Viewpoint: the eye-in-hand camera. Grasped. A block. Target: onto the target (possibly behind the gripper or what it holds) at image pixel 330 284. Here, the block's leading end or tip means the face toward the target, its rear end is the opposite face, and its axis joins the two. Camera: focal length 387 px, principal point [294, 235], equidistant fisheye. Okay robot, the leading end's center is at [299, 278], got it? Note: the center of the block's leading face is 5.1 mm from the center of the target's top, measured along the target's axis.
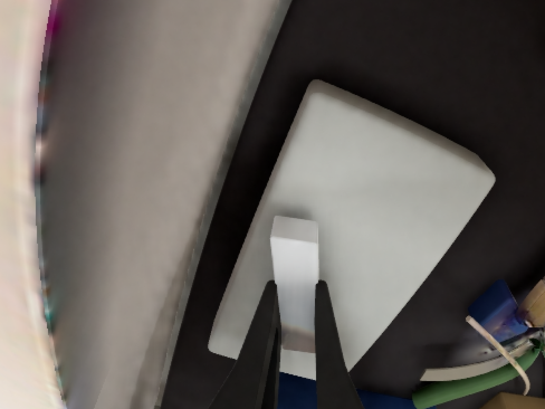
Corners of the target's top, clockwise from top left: [313, 92], [499, 180], [337, 386], [206, 352]
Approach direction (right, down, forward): [0.04, -0.58, 0.81]
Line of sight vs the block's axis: 41 deg
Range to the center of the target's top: 14.9 cm
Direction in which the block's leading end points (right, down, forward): [0.06, -0.56, 0.83]
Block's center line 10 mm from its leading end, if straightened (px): [298, 298]
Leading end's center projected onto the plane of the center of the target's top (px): [299, 269]

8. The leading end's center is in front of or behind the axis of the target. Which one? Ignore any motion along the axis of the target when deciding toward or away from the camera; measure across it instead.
In front

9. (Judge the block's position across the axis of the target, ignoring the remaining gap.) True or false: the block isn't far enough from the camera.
True

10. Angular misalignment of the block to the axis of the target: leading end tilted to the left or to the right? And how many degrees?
Right, 1 deg

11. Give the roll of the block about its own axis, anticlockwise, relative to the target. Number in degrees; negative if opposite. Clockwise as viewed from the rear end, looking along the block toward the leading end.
24

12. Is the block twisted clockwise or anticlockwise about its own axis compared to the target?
Anticlockwise
